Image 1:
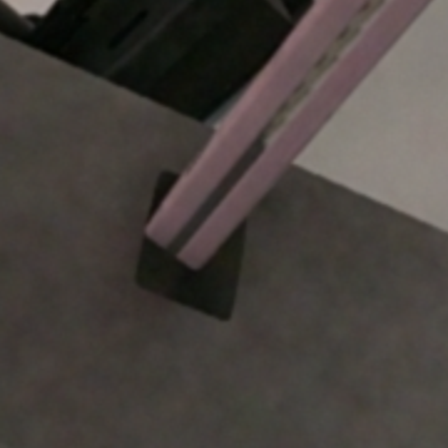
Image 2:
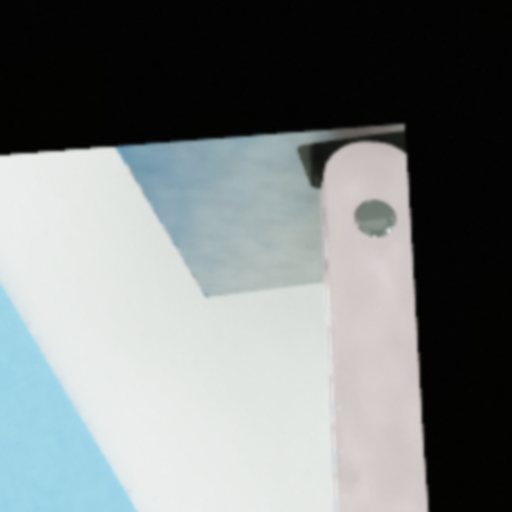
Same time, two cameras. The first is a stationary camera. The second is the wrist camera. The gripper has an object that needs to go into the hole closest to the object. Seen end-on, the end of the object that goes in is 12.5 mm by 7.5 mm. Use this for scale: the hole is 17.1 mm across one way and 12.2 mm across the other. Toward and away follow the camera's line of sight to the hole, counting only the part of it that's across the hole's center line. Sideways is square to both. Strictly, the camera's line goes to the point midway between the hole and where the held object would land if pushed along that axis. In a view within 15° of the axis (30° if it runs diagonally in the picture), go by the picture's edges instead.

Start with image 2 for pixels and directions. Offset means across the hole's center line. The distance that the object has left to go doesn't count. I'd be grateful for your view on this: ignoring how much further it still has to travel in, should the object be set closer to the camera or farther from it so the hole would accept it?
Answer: farther
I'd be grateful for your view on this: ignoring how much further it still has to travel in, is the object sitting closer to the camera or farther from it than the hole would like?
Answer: closer
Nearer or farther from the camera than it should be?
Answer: nearer
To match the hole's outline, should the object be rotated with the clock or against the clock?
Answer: against
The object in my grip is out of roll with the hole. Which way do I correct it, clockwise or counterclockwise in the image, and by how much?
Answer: Counterclockwise, by 16°.
